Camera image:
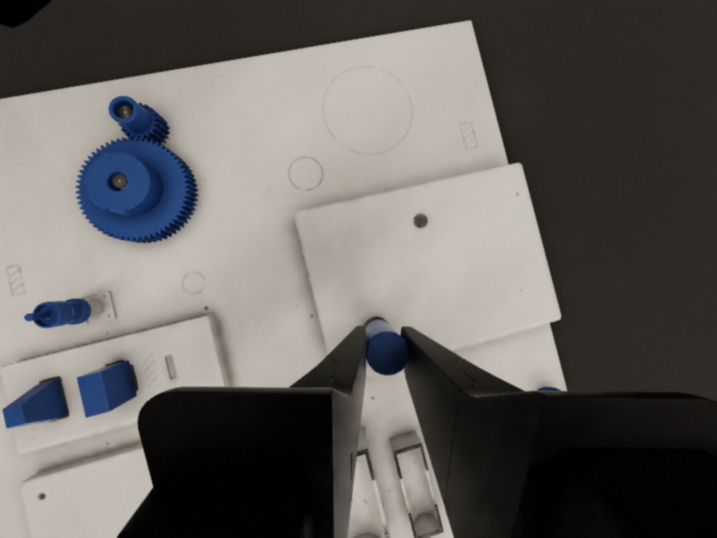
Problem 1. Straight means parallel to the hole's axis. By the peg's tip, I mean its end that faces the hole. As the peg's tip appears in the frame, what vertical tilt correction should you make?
Tip tilted up
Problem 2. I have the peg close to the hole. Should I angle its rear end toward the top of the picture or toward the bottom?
Bottom
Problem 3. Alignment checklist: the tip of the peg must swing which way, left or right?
left
